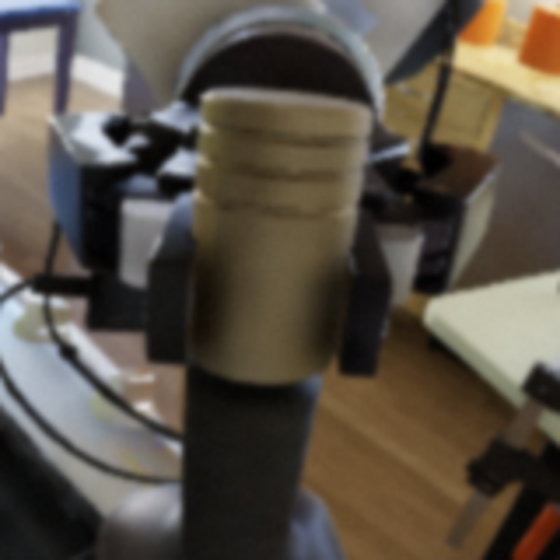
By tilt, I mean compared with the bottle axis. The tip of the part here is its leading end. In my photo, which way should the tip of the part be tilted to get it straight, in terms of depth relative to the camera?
Away from the camera

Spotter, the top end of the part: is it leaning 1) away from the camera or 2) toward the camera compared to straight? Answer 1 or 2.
1

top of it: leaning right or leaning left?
left

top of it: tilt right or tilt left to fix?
right
